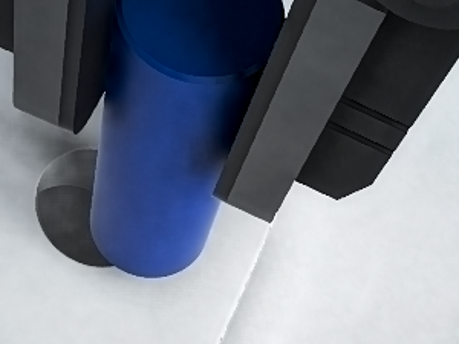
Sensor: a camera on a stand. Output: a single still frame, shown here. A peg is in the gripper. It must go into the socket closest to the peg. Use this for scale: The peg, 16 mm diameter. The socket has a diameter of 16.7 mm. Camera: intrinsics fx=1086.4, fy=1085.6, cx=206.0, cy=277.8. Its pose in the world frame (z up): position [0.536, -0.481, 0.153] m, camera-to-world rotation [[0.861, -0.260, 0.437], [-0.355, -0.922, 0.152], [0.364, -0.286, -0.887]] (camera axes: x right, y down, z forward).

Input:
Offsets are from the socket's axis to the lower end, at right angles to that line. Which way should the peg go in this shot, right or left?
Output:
It should go left.
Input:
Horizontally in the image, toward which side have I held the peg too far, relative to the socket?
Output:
The right.
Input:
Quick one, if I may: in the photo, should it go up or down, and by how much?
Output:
Up, 2.6 mm
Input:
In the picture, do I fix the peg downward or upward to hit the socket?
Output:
Fix it upward in the picture.
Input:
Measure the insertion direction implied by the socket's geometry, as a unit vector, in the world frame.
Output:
[0.00, 0.00, -1.00]
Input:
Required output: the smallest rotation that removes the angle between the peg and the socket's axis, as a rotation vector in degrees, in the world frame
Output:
[8, 10, 0]
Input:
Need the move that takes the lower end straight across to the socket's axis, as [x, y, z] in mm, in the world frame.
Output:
[-5.0, 4.9, 0.0]
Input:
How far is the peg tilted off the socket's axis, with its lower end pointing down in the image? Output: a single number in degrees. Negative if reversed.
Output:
4
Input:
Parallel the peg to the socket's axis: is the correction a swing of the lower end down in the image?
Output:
No
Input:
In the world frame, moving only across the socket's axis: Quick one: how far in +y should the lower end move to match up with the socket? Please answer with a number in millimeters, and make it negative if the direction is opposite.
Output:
4.9
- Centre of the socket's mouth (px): [97, 206]
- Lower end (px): [149, 223]
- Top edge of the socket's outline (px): [99, 149]
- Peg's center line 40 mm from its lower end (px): [189, 60]
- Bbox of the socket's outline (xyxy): [36, 149, 155, 265]
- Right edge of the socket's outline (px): [156, 215]
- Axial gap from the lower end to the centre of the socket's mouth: 3.0 mm
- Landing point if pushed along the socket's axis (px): [142, 231]
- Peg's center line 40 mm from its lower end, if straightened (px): [274, 94]
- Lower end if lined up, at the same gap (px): [103, 199]
